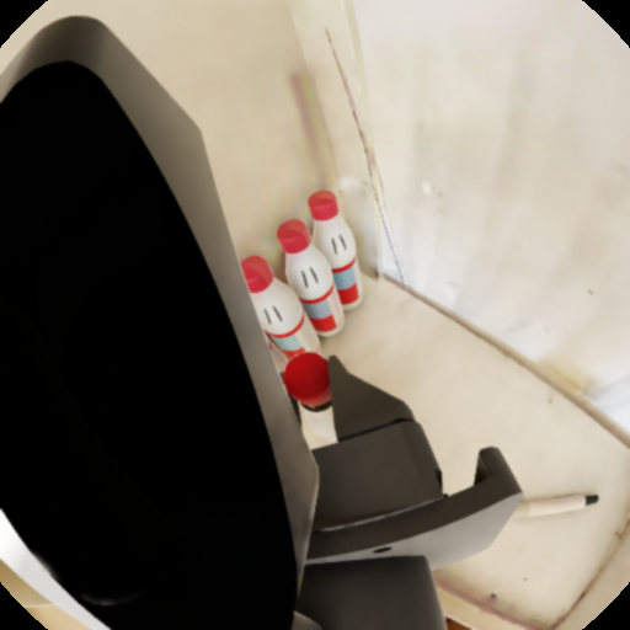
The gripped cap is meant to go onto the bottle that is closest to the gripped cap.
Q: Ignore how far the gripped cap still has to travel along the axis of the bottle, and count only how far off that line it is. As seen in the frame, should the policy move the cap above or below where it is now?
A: Below

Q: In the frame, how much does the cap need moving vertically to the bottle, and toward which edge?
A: 4.6 mm, toward the bottom edge
